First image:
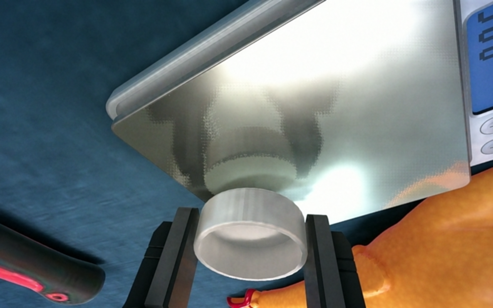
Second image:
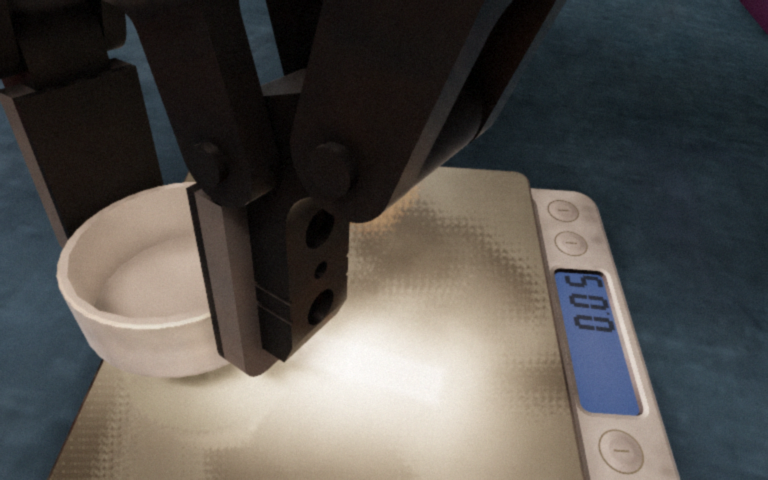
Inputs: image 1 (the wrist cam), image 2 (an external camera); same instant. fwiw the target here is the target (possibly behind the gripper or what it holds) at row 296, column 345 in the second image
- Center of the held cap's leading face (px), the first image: (252, 219)
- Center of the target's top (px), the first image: (310, 160)
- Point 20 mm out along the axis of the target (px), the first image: (320, 208)
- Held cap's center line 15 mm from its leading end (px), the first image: (249, 254)
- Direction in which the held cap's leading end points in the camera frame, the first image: [0.07, -0.67, 0.74]
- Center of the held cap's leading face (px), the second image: (192, 299)
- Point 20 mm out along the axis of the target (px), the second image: (343, 239)
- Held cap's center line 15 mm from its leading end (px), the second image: (175, 245)
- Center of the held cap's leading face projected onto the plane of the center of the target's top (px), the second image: (202, 323)
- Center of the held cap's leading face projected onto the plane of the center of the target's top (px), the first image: (251, 199)
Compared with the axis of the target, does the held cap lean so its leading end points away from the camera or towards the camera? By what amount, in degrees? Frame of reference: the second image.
Towards, 7 degrees
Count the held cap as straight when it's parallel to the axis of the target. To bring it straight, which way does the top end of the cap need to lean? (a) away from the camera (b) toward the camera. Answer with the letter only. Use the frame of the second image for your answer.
b
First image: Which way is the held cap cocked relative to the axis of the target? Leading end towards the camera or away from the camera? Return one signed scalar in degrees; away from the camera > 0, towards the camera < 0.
6
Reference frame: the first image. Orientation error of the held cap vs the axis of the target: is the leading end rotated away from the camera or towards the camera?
Away
